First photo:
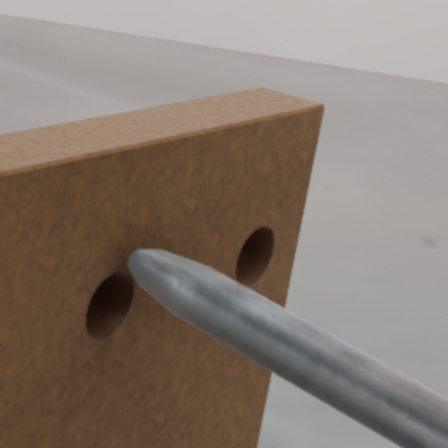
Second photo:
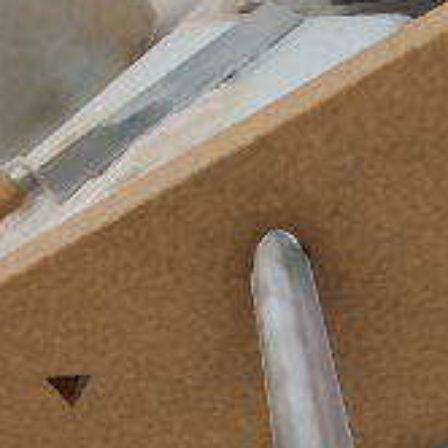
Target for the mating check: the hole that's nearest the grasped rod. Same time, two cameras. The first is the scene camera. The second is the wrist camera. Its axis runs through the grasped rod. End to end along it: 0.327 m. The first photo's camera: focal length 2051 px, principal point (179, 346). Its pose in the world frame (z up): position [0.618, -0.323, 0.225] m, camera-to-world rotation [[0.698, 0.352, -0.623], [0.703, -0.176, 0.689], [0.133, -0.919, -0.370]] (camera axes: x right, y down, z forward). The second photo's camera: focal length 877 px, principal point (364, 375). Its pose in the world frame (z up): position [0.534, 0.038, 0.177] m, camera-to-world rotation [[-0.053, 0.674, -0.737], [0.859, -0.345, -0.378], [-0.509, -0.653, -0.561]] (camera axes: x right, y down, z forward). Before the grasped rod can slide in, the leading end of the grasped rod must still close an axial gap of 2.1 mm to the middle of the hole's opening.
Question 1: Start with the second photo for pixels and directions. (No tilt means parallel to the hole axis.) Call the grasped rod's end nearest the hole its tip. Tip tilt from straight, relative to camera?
10.2° toward the camera.
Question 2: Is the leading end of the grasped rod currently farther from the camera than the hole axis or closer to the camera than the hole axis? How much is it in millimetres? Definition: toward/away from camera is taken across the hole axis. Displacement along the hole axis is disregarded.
10.4 mm closer
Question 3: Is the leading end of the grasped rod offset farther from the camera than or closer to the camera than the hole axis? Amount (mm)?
10.4 mm closer
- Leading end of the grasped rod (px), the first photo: (135, 258)
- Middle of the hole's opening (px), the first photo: (110, 305)
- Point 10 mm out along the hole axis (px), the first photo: (153, 320)
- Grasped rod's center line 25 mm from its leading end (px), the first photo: (237, 315)
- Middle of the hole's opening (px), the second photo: (281, 271)
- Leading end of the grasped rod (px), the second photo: (274, 237)
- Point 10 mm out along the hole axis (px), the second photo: (285, 290)
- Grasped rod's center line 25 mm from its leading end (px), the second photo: (287, 303)
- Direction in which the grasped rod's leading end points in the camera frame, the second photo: [-0.19, -0.69, 0.69]
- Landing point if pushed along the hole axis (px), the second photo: (273, 234)
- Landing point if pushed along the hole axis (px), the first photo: (126, 255)
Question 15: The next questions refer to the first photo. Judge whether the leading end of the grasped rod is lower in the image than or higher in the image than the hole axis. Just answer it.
Higher
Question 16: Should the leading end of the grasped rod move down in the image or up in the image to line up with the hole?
Down
